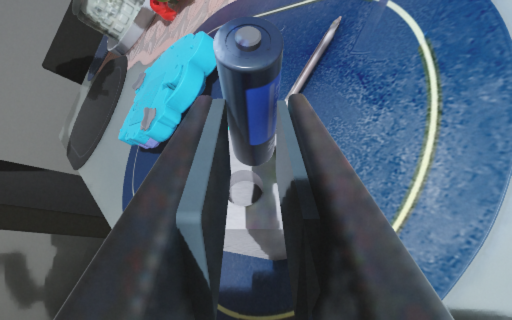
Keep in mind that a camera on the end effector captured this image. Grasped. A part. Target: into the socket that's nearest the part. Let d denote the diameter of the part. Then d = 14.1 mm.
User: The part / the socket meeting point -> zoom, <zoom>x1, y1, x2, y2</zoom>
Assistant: <zoom>140, 0, 370, 230</zoom>
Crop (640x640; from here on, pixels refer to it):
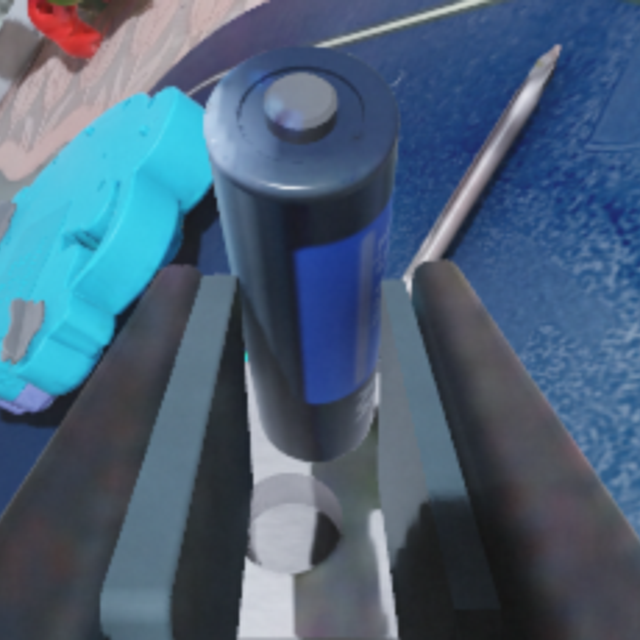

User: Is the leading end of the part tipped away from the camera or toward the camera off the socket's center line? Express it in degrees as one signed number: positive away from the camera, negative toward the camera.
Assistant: +5

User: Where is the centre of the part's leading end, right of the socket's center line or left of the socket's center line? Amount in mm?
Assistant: right, 5.4 mm

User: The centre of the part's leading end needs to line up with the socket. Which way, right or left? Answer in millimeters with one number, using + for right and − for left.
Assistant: -5.4
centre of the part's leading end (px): (316, 412)
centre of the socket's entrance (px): (288, 521)
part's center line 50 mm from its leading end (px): (299, 101)
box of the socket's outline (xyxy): [233, 472, 343, 573]
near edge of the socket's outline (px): (292, 573)
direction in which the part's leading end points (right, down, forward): [0.02, 0.40, 0.92]
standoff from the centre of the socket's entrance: 33.0 mm
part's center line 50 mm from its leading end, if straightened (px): (295, 53)
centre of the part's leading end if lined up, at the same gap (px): (272, 413)
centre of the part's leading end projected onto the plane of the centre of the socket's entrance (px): (322, 521)
